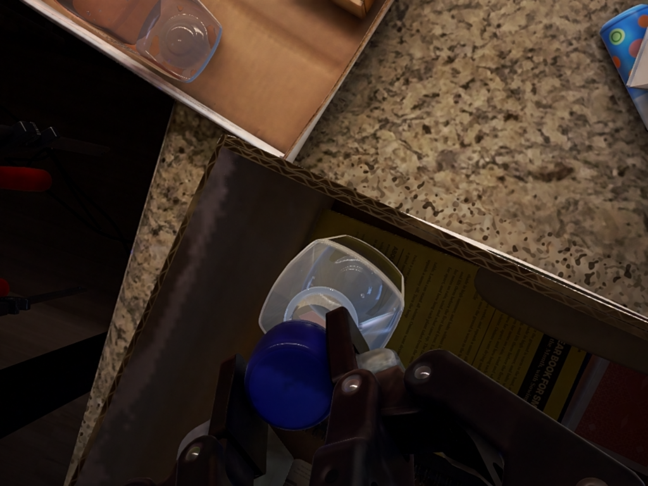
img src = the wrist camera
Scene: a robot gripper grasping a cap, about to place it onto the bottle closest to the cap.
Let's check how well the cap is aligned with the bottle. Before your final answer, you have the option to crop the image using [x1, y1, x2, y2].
[220, 260, 380, 420]
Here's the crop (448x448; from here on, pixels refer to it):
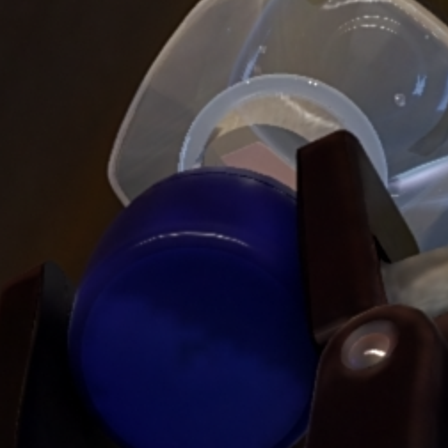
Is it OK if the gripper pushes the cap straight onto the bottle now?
No. Tilt the cap's tail end 4° left and 7° up in the image, pivoting on its leading end. Shift the cap 2.8 mm up in the image. Then guide it straight on.
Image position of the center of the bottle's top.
(262, 203)
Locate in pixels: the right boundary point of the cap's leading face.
(347, 283)
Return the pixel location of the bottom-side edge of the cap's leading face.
(226, 397)
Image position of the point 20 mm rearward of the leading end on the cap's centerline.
(200, 351)
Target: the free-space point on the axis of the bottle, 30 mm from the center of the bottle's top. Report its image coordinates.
(222, 251)
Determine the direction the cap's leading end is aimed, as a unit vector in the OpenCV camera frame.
[0.08, -0.16, 0.98]
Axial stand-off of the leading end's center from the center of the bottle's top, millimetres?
33.6 mm
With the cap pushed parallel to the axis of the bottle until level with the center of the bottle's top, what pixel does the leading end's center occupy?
(268, 222)
